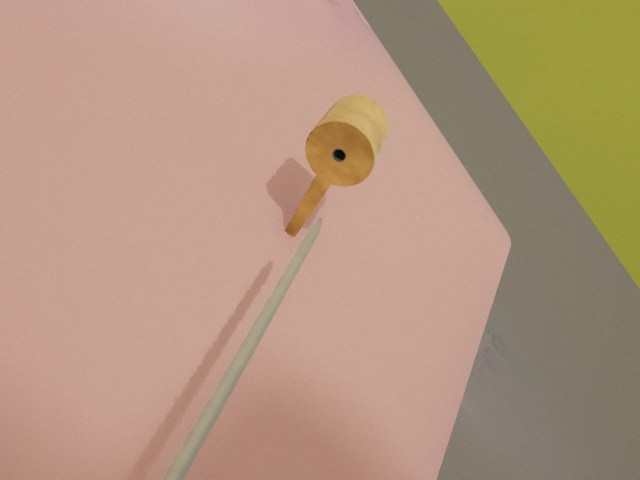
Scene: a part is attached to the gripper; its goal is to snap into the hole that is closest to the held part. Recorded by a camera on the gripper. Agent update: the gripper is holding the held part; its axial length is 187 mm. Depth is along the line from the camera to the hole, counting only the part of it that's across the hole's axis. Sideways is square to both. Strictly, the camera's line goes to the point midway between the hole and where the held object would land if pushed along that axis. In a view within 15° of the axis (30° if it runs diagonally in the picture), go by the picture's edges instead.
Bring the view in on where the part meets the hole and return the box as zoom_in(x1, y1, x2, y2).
zoom_in(240, 100, 430, 290)
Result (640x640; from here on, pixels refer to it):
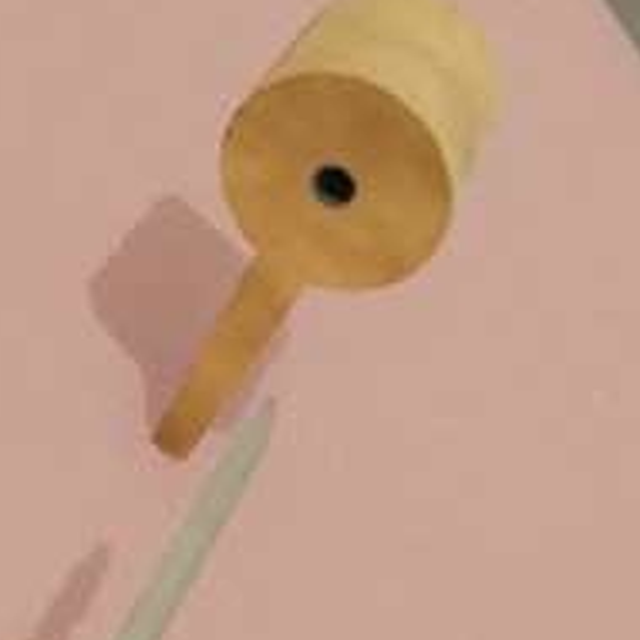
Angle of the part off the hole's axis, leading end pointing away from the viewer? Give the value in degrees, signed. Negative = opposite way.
1
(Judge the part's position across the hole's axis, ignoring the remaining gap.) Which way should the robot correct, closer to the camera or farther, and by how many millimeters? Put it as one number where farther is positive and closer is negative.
-8 mm
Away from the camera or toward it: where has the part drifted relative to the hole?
Away from it
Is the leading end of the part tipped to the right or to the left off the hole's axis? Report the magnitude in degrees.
0°
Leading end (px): [271, 401]
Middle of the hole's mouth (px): [333, 186]
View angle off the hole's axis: 30°
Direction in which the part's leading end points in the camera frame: [0.29, -0.55, 0.78]
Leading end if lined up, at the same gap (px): [251, 315]
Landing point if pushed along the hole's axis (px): [349, 265]
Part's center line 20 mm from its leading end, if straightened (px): [211, 507]
